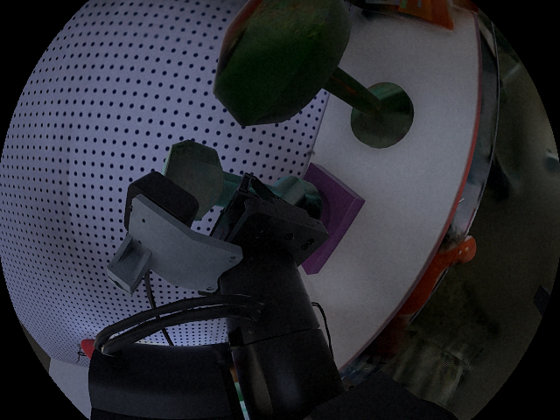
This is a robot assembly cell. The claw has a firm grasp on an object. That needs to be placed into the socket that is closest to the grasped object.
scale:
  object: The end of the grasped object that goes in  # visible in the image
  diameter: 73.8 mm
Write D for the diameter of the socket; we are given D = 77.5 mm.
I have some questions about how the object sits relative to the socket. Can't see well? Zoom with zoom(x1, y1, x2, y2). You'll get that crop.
zoom(110, 90, 390, 370)
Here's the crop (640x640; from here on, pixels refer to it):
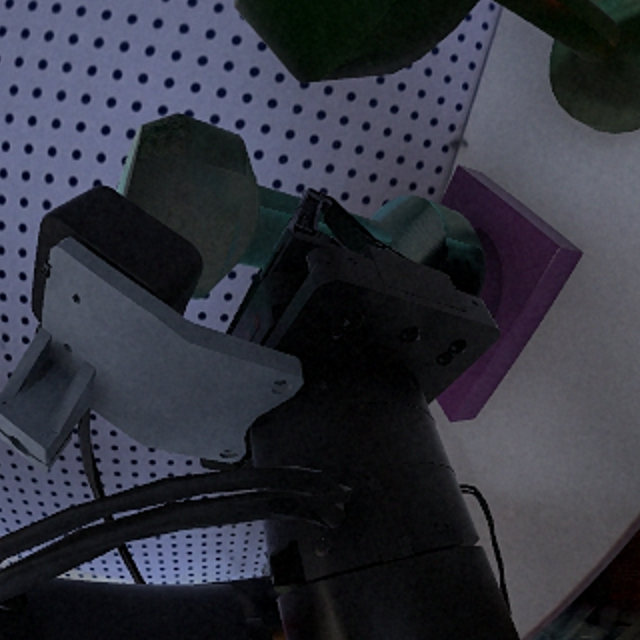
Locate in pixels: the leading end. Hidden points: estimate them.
[443, 273]
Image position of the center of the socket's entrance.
[458, 285]
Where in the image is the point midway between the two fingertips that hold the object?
[296, 229]
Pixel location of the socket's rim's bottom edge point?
[450, 347]
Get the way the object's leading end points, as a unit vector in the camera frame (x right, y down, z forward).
[0.75, 0.17, 0.64]
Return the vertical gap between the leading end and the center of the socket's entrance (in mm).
12.9 mm
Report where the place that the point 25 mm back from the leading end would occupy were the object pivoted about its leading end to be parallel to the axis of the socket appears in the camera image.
[409, 269]
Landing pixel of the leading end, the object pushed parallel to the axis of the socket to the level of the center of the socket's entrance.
[459, 275]
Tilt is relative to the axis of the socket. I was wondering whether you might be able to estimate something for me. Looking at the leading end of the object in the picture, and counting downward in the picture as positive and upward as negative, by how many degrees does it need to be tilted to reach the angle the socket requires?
-4.8°
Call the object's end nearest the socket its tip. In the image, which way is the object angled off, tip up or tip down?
Tip down
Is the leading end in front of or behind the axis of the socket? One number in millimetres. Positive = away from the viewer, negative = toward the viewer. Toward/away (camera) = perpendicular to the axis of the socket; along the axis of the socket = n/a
-0.3
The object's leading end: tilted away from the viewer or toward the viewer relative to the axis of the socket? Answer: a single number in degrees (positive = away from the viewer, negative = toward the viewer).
9.0
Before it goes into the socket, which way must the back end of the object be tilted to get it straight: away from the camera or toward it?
The back end must be tilted 9.0° away from the camera.
